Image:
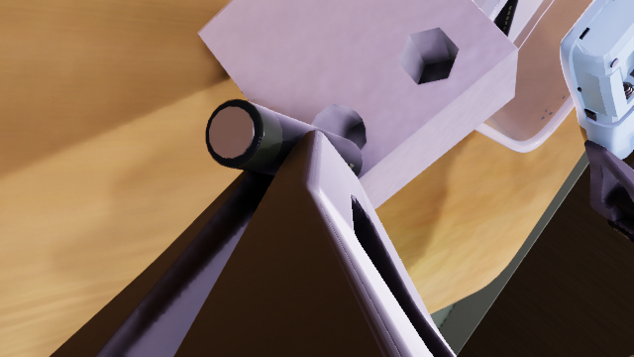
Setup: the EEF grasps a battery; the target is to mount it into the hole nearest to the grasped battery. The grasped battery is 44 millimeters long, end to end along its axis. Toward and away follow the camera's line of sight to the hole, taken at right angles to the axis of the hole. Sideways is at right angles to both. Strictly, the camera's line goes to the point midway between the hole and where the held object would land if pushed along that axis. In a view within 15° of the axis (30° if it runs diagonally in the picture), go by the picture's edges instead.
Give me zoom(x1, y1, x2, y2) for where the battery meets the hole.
zoom(230, 100, 450, 320)
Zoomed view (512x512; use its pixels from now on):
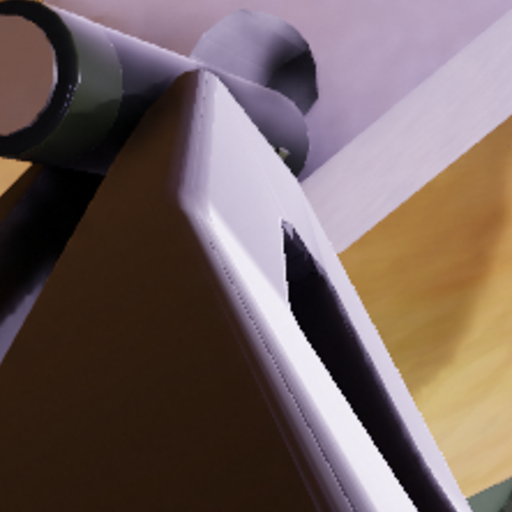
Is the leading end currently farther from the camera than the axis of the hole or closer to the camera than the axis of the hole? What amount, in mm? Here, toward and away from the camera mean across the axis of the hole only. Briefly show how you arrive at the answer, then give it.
Leading end at (264,146), hole at (250,78)
Gap along the axis ≈ 1.6 mm
Pushed straight in, it lands at (268,147)
Its miss has a component of 42.9 px closer to the camera
Scale that way ≈ 10.12 px/mm
Offset = 42.9 / 10.12 = 4.2 mm
=> Closer, 4.2 mm
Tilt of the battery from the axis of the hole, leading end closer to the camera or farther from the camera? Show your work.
If it were straight, the battery would be seen about 16° from end-on
It's seen about 23° from end-on
Its tail end leans 23 - 16 = 7° farther from the camera, so its leading end points closer to the camera
=> Closer
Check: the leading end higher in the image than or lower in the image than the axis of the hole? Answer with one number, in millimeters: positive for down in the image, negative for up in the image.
5.4
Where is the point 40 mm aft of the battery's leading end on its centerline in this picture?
(33,83)
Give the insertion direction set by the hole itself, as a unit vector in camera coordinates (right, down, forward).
[0.31, 0.06, 0.95]
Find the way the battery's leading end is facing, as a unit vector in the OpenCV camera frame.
[0.42, 0.08, 0.90]
